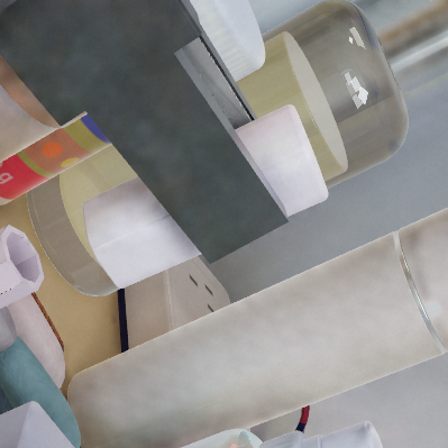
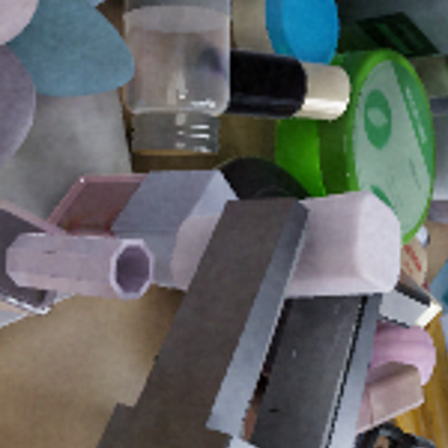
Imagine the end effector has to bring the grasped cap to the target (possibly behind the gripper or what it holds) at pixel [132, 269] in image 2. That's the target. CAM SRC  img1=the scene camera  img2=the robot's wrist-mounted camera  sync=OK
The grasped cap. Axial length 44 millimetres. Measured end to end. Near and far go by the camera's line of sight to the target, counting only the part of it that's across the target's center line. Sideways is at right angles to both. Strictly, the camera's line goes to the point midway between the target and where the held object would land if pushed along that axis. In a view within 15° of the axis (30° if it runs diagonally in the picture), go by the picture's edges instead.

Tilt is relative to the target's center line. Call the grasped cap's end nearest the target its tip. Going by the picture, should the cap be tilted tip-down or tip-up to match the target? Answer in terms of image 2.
tip-up

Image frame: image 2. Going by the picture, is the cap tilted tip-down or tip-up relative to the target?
tip-down

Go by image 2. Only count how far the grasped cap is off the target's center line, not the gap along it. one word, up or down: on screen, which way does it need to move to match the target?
down

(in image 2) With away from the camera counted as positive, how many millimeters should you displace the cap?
-3.9 mm

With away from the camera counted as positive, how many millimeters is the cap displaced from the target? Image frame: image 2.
3.9 mm

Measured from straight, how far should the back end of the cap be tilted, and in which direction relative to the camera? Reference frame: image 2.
2°, away from the camera

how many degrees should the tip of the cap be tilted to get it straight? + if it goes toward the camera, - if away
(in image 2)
+2°

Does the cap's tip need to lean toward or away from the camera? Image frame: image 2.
It needs to lean toward the camera.
